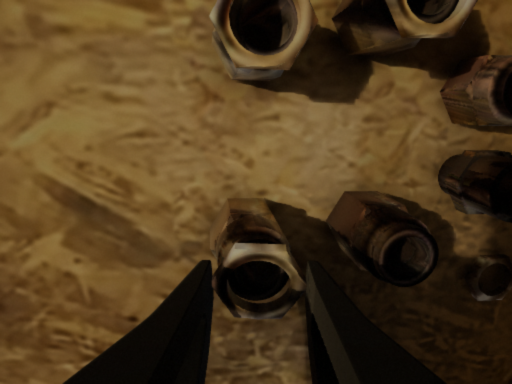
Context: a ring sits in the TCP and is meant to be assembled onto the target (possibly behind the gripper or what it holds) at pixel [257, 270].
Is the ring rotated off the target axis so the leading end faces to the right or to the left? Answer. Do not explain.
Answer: right

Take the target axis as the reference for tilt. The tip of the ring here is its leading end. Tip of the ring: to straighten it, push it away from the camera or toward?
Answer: Away

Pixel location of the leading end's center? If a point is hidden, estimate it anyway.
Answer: (259, 278)

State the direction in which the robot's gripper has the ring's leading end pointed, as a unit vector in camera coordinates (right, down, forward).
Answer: [0.02, -0.43, 0.90]

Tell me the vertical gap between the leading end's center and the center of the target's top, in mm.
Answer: 5.3 mm

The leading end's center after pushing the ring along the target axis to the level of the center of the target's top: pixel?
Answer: (257, 271)
